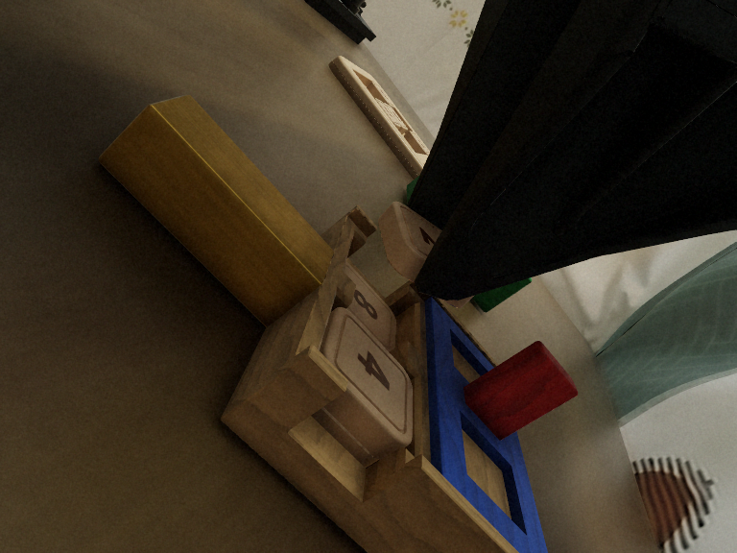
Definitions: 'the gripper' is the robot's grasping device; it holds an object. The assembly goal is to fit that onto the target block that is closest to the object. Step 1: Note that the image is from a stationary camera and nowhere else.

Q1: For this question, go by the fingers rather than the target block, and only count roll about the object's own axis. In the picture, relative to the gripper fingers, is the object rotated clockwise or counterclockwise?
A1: It's rotated counterclockwise.

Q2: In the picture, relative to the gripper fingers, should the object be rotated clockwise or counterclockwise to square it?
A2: It should be rotated clockwise.

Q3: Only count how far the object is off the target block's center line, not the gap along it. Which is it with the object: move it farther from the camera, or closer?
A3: Move it closer to the camera, 2 mm.

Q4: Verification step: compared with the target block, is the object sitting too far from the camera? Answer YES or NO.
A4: YES

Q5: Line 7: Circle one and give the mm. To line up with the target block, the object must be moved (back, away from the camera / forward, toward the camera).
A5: Forward, toward the camera, 2 mm

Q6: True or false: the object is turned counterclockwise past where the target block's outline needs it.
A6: True

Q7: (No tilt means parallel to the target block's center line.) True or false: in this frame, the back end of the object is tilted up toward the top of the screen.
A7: True

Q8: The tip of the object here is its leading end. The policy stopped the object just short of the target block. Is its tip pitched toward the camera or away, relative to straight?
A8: Its tip is pitched away from the camera.

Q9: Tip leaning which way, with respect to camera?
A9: Away from the camera.

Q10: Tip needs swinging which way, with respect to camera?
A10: Toward the camera.

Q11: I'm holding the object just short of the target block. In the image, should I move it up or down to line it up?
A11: down

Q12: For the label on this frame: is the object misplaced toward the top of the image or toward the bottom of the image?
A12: Top
